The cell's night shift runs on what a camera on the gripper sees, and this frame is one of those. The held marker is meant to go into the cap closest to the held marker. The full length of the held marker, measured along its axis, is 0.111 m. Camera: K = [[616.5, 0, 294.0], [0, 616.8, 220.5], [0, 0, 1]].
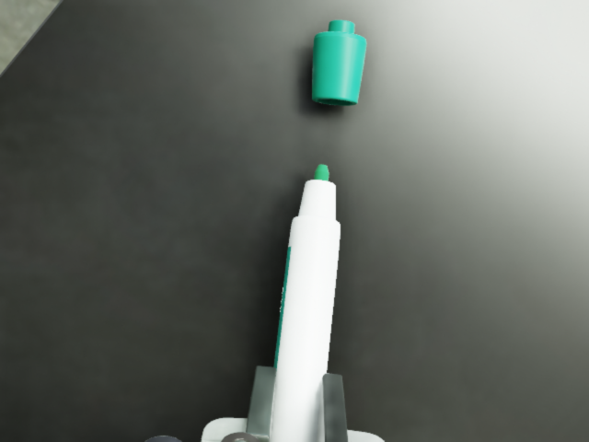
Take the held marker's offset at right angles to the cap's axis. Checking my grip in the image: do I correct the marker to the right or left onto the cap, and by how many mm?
Right, 1.6 mm
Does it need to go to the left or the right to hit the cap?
right
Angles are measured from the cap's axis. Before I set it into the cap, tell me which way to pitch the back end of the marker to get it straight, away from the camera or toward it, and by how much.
Away from the camera by 15°
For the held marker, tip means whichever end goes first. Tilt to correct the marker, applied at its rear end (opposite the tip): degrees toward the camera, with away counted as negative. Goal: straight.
-15°
